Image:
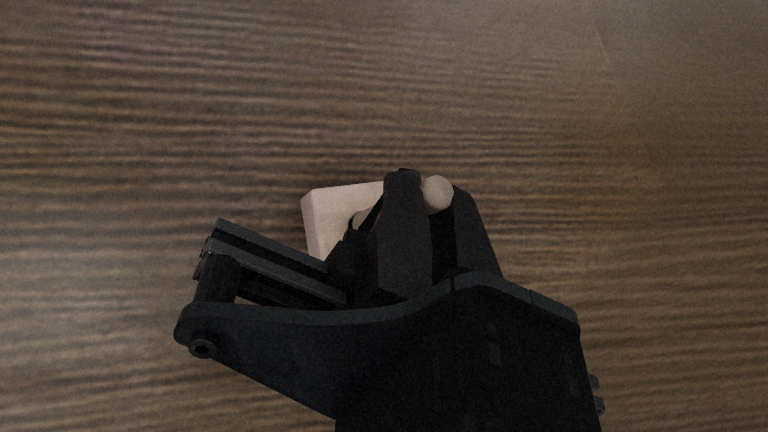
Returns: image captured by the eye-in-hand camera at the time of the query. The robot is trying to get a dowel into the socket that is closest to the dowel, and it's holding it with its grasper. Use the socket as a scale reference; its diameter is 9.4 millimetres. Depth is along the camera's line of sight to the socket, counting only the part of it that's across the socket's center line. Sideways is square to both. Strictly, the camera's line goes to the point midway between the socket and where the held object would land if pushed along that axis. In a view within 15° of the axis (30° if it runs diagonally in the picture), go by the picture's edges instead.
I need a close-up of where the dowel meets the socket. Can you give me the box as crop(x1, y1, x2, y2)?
crop(300, 170, 400, 270)
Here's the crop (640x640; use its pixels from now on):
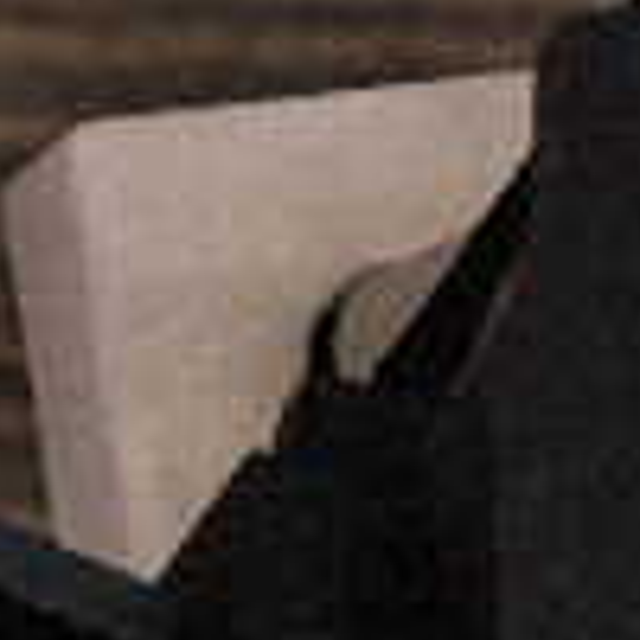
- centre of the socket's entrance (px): (406, 363)
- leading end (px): (419, 354)
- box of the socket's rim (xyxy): [311, 264, 503, 463]
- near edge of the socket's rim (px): (319, 405)
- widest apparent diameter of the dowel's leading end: 183 px
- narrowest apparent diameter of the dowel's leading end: 166 px
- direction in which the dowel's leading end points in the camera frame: [-0.39, 0.19, 0.90]
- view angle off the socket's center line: 19.6°
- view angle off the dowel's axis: 24.4°
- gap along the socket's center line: 3.2 mm
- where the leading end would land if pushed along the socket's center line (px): (400, 364)
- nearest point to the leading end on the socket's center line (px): (426, 353)

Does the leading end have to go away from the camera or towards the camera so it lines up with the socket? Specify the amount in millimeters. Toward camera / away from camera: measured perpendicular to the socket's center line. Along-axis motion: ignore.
0.3 mm away
